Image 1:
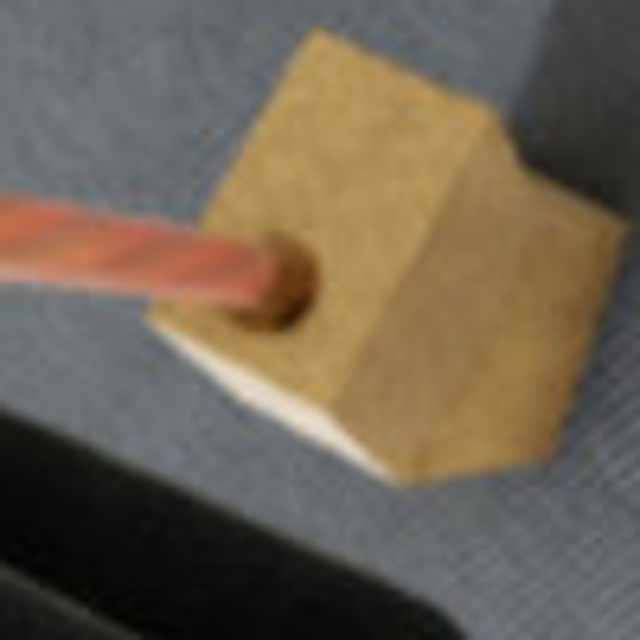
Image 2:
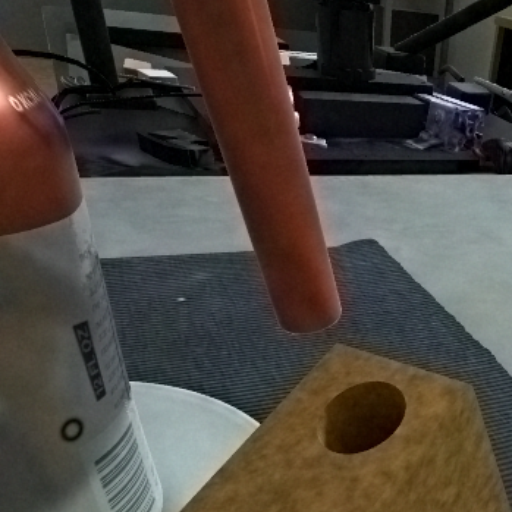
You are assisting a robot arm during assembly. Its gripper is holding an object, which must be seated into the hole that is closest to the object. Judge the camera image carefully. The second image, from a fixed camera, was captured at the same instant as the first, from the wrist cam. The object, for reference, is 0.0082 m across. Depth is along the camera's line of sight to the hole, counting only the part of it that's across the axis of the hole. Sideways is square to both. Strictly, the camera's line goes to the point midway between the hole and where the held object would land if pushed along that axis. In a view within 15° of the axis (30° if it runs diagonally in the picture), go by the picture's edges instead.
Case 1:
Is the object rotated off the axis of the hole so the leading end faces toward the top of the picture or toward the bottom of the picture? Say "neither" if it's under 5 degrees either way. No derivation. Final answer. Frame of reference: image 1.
Up

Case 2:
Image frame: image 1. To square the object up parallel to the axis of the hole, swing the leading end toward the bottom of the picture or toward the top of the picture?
Down

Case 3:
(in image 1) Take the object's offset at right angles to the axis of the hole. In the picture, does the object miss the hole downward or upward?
It misses downward in the picture.

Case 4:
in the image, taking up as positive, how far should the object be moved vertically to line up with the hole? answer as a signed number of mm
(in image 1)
+3 mm

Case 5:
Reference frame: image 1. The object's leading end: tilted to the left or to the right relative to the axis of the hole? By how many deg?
Right, 8 degrees

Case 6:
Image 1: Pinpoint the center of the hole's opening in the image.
(266, 282)

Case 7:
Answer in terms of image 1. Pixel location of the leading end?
(244, 271)

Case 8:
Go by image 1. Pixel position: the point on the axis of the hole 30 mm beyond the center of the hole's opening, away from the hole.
(205, 216)

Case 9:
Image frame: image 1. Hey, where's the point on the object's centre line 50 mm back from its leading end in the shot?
(58, 243)

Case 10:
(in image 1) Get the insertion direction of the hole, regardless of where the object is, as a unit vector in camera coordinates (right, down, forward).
[0.27, 0.32, 0.91]

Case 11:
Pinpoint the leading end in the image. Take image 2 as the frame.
(311, 319)

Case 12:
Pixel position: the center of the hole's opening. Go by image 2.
(360, 416)

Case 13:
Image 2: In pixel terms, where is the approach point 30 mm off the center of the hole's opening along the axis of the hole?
(253, 227)

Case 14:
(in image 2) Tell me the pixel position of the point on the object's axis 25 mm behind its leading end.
(242, 80)

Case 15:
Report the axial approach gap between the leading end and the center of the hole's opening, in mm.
16 mm

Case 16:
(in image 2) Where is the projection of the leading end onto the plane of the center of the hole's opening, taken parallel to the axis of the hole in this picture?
(357, 402)

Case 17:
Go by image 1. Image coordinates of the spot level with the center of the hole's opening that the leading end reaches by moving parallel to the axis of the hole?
(274, 303)

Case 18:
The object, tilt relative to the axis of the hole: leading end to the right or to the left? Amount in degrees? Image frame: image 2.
Left, 13 degrees

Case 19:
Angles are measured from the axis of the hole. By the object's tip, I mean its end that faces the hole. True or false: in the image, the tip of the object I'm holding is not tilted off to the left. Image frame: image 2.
False
